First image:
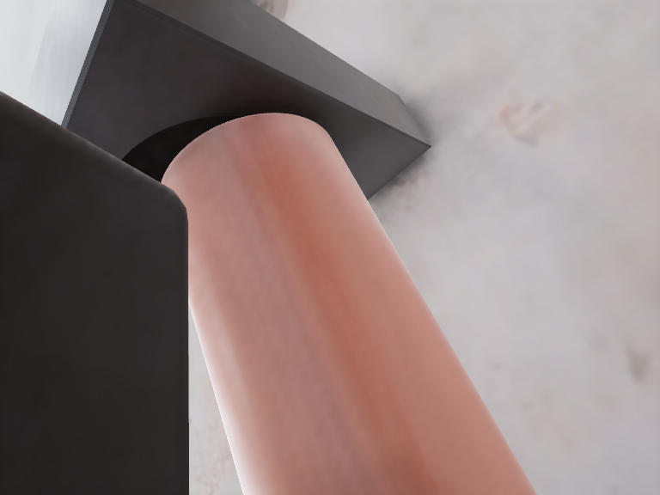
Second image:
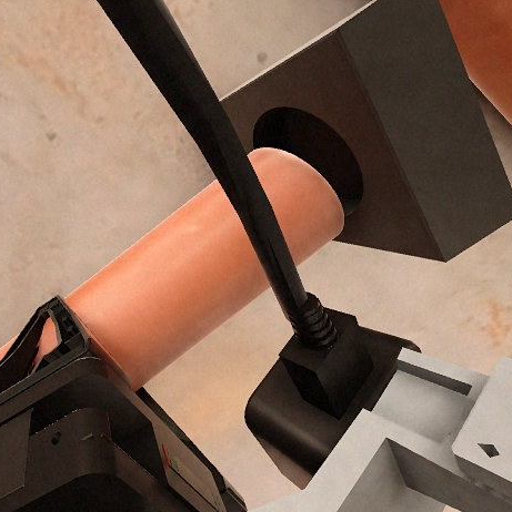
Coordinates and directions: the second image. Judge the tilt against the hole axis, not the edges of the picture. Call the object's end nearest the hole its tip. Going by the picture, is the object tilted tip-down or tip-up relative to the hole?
tip-up
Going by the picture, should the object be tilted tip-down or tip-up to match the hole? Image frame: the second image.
tip-down
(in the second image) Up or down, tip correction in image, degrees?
Down 4°
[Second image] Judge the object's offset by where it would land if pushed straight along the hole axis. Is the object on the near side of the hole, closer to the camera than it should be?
No
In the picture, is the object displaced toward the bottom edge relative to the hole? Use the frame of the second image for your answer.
Yes
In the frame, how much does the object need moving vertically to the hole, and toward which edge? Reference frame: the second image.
8.6 mm, toward the top edge
